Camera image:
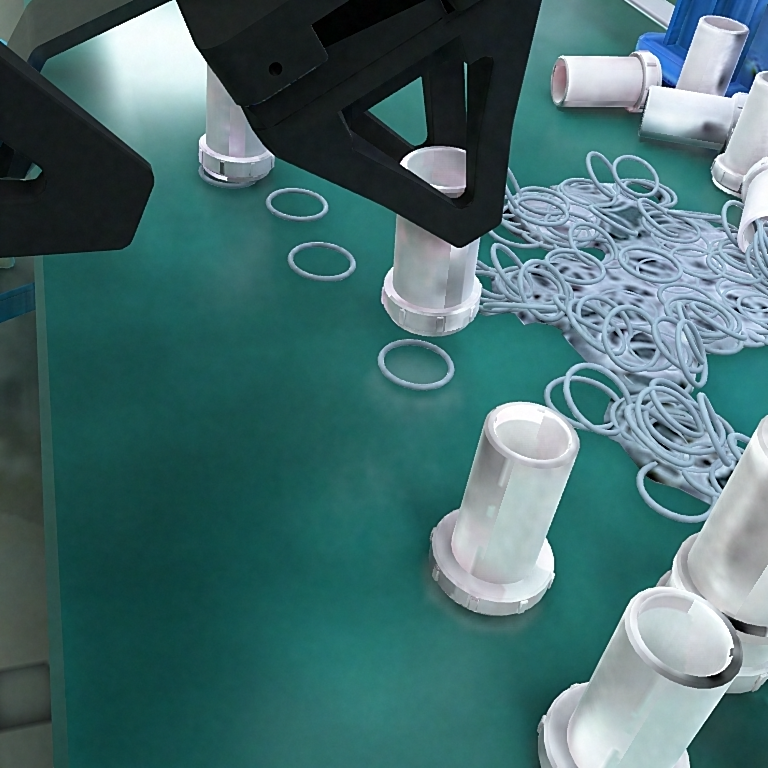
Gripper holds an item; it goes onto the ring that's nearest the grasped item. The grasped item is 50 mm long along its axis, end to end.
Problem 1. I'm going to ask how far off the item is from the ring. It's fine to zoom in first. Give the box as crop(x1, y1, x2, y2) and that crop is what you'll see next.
crop(230, 90, 590, 450)
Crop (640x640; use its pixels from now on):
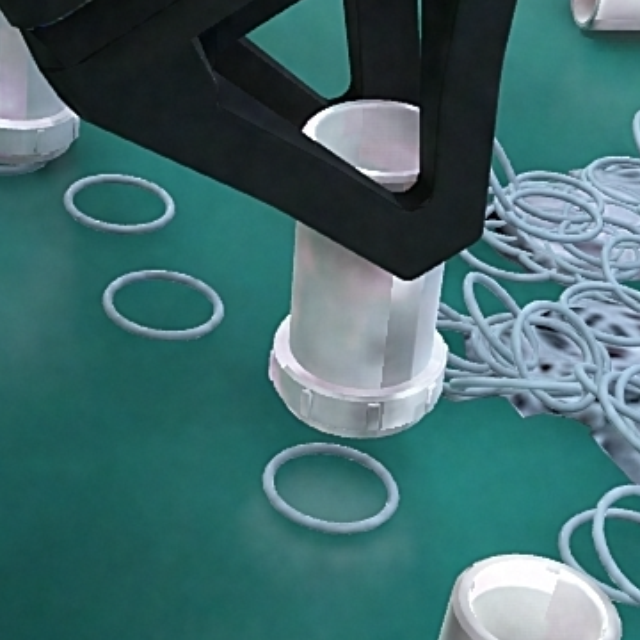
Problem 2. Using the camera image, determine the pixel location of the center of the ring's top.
(331,483)
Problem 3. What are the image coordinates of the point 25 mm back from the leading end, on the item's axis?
(367,274)
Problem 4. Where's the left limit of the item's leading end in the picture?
(281,382)
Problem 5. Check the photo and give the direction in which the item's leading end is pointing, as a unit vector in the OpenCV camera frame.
[-0.04, 0.73, 0.68]
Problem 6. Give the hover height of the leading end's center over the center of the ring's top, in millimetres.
12.0
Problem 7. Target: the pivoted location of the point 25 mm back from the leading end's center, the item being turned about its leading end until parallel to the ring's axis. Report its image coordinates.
(381,270)
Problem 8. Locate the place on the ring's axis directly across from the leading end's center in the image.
(343,429)
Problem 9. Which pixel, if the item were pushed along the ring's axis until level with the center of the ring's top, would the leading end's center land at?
(344,446)
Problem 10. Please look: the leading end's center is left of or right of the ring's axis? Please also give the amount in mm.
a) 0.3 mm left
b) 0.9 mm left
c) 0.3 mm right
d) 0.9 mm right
d
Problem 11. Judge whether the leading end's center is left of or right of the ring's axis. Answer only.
right
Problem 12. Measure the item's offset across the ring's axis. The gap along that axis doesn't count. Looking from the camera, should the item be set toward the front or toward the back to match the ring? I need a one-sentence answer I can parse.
It should be set toward the front.
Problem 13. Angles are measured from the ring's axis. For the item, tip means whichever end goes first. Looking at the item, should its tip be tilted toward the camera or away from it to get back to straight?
toward
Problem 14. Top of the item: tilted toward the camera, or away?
Toward
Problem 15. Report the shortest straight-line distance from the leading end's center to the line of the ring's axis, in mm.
11.7
